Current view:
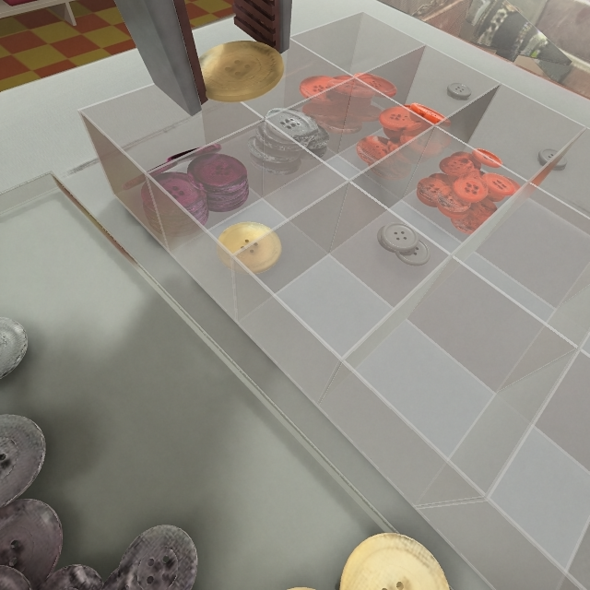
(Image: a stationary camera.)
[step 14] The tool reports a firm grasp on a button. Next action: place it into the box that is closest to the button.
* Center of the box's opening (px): x=250, y=177
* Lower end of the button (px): x=238, y=75
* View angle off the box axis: 50 deg
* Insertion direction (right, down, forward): [-0.10, 0.53, 0.84]
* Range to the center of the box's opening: 14.3 cm
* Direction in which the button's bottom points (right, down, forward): [0.06, 0.47, 0.88]
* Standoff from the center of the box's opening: 28 mm
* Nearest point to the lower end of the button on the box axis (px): x=250, y=104
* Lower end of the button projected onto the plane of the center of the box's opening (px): x=241, y=148
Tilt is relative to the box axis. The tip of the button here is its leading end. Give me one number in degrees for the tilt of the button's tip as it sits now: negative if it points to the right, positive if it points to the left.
-10°
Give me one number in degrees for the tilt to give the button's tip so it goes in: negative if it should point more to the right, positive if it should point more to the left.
+10°
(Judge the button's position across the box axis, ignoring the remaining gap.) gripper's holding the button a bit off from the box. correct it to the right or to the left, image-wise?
to the right
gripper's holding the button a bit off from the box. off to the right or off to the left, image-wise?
to the left
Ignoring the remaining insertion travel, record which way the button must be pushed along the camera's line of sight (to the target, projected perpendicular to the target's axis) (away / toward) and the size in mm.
Toward, 16 mm
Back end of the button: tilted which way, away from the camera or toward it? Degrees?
Toward the camera, 4°
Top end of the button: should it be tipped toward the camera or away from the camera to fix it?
away
